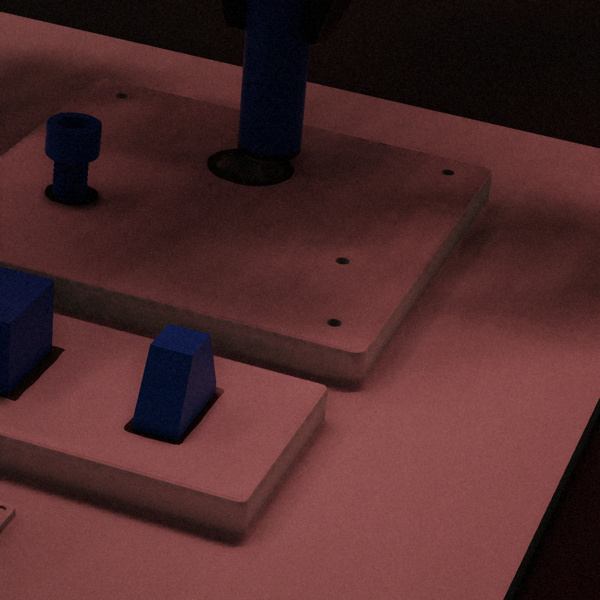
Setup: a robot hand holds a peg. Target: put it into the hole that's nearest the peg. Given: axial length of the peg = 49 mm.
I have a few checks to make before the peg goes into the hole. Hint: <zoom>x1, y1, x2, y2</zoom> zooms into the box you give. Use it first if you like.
<zoom>120, 0, 420, 300</zoom>
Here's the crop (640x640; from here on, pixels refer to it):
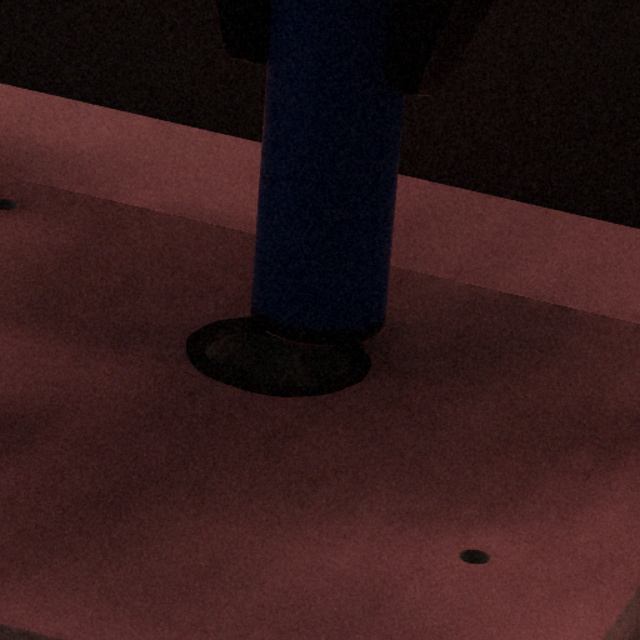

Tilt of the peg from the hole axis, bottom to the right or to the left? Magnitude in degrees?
Right, 1 degree

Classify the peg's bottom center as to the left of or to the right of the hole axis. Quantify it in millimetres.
Right, 4.3 mm

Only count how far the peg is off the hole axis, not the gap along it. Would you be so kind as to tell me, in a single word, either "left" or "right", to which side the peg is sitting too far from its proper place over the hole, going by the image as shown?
right

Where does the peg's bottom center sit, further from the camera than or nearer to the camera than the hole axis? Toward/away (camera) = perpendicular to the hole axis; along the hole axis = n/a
Further

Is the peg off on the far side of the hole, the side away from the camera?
Yes
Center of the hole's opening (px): (277, 354)
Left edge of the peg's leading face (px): (250, 313)
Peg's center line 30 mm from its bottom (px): (336, 83)
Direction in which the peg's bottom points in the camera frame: [-0.08, 0.87, 0.49]
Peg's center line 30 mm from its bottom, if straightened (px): (341, 82)
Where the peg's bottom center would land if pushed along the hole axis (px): (315, 338)
